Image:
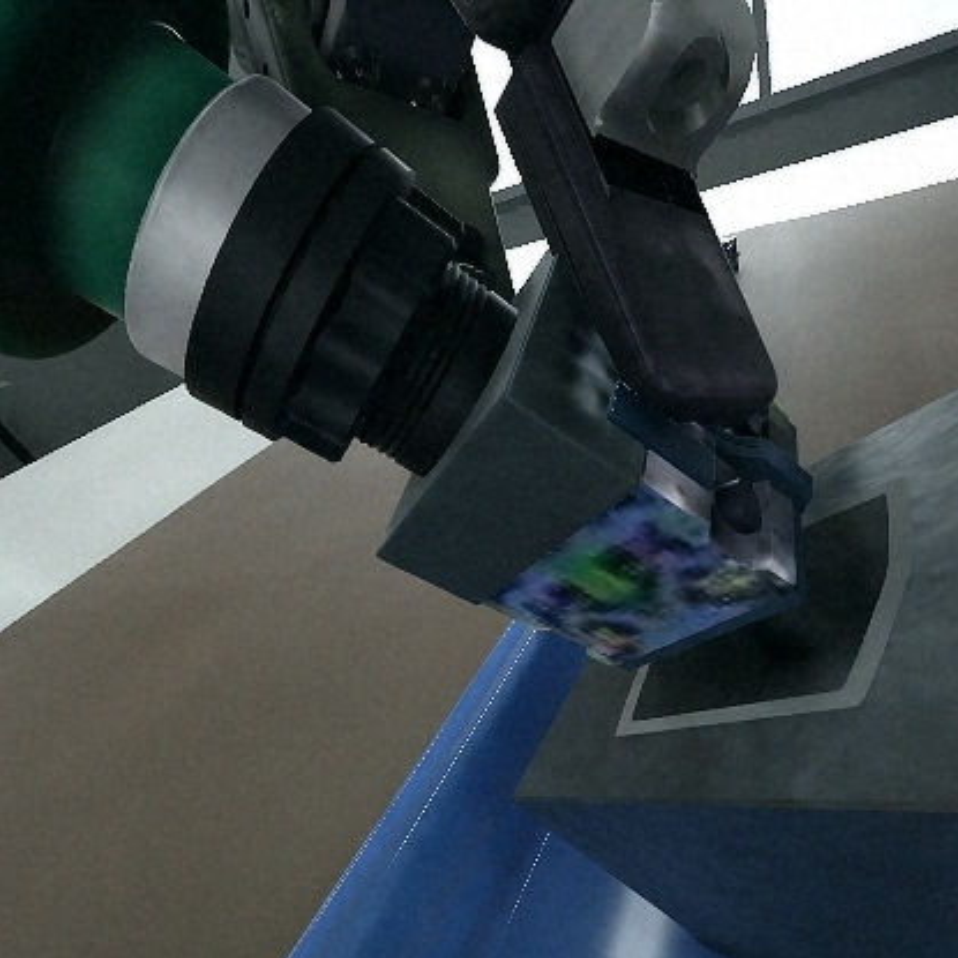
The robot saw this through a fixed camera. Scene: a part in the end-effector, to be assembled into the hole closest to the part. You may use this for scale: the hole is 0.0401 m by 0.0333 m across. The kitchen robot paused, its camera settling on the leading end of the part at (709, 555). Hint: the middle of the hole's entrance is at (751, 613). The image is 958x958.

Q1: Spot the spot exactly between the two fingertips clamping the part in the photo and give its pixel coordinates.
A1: (610, 488)
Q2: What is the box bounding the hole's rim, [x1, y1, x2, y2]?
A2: [620, 485, 903, 723]
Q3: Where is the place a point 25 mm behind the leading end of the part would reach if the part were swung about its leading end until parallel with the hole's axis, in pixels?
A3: (583, 424)
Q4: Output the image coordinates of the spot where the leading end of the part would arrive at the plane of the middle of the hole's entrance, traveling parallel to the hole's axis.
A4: (756, 603)
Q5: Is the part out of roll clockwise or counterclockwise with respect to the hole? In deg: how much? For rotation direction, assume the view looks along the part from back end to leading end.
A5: 6 degrees counterclockwise
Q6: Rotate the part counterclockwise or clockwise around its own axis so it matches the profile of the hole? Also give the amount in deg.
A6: 6 degrees clockwise
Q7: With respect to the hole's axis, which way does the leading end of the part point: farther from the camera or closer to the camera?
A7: farther
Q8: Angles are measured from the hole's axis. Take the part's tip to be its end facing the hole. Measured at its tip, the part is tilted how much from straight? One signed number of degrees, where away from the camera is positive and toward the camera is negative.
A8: +12°
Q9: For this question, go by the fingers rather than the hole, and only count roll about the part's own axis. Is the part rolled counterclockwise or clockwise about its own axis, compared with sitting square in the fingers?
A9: counterclockwise
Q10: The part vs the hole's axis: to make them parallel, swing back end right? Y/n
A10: yes
